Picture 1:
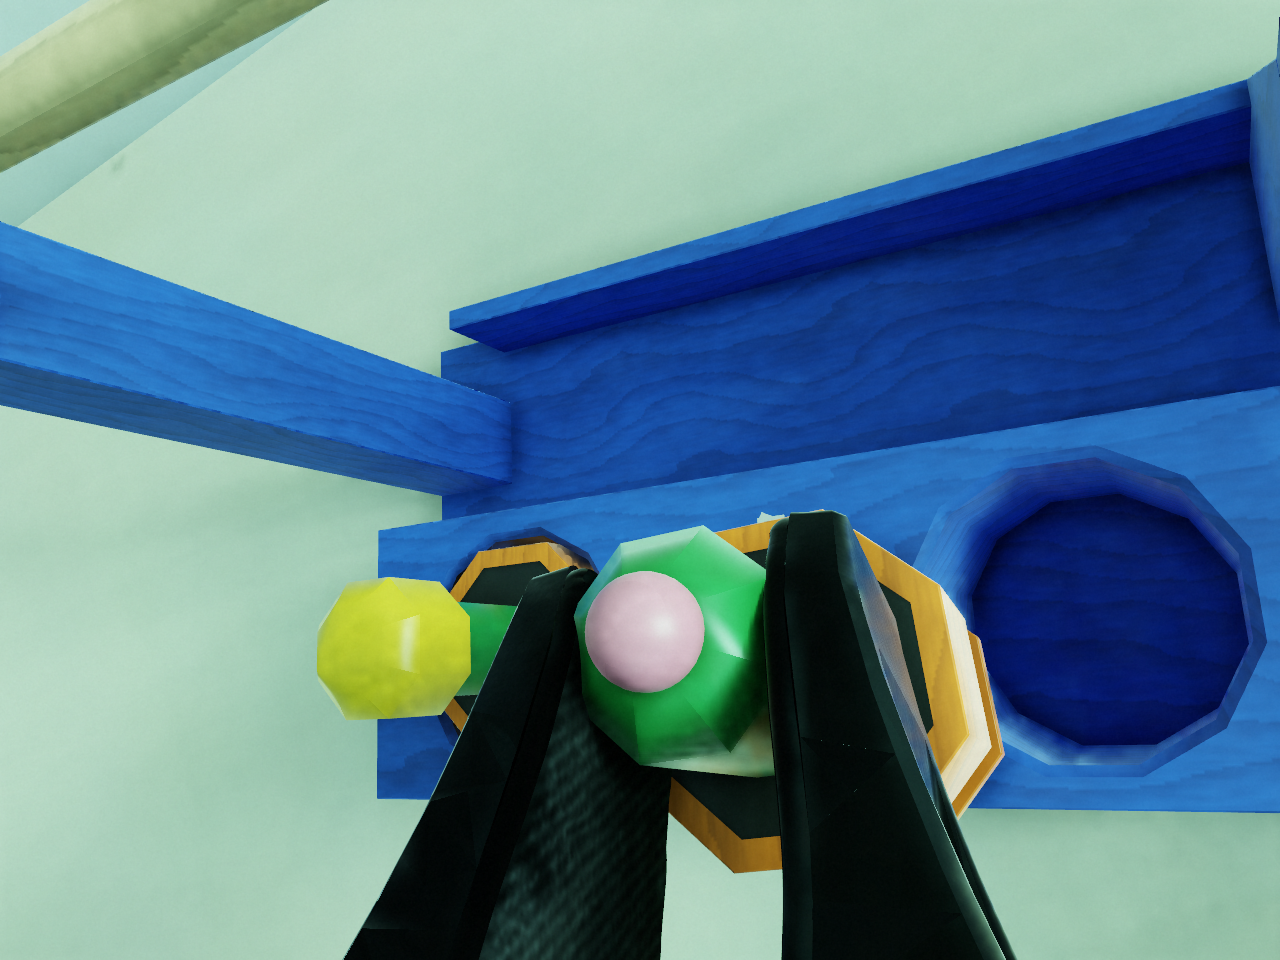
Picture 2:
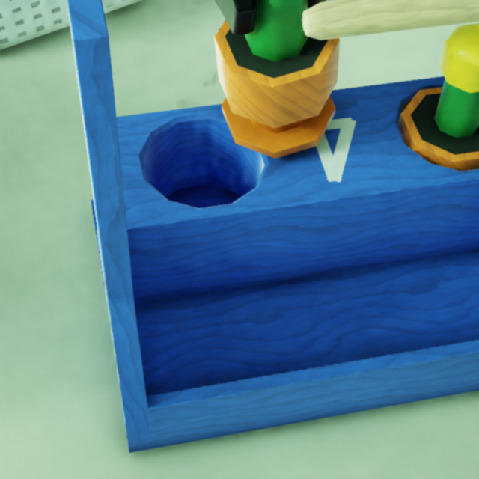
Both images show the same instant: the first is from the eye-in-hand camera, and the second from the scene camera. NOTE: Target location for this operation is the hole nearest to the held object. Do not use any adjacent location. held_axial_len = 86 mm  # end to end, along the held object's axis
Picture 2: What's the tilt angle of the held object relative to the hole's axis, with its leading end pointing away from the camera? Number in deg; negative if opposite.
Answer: +9

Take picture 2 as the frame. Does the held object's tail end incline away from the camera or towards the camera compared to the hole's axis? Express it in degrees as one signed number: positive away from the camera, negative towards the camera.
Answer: -9

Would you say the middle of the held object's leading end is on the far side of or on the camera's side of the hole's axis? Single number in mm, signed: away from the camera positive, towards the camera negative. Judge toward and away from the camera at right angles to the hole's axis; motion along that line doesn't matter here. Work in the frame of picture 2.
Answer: +21.2

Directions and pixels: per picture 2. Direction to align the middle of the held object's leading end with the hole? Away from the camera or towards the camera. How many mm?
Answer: 21.2 mm towards

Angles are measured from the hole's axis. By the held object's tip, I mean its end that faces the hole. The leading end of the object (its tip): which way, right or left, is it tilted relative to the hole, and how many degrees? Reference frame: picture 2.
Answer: Right, 4°

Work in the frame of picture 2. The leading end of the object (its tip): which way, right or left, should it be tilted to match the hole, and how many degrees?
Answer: Left, 4°

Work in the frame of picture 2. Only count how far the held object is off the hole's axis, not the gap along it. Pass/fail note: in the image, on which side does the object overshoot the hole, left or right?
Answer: Right

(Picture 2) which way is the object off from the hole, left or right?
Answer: right
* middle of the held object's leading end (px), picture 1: (857, 715)
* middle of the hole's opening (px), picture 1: (1071, 609)
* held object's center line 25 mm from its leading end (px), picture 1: (816, 699)
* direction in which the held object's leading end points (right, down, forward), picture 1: [0.41, 0.29, 0.87]
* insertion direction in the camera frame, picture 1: [0.50, 0.15, 0.85]
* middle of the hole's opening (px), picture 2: (203, 158)
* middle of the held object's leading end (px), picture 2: (278, 112)
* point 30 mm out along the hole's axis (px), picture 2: (203, 99)
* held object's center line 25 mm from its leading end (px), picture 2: (277, 69)
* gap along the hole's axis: 5.3 mm
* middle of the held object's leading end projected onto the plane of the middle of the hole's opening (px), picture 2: (277, 122)
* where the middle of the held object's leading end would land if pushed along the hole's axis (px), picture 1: (868, 713)

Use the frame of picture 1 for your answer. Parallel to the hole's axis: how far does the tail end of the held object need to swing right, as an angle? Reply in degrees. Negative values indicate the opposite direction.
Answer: -6
